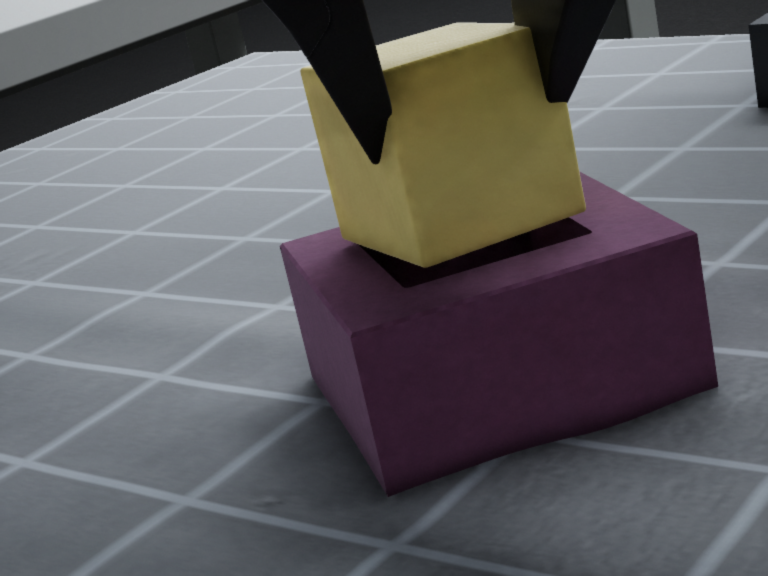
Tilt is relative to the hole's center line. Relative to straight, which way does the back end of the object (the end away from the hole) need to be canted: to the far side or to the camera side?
Camera side
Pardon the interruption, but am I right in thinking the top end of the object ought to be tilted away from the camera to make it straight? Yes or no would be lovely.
No
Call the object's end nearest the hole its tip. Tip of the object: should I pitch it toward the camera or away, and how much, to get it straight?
Away, 3°
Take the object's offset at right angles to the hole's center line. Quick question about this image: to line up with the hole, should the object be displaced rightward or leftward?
It should be displaced rightward.
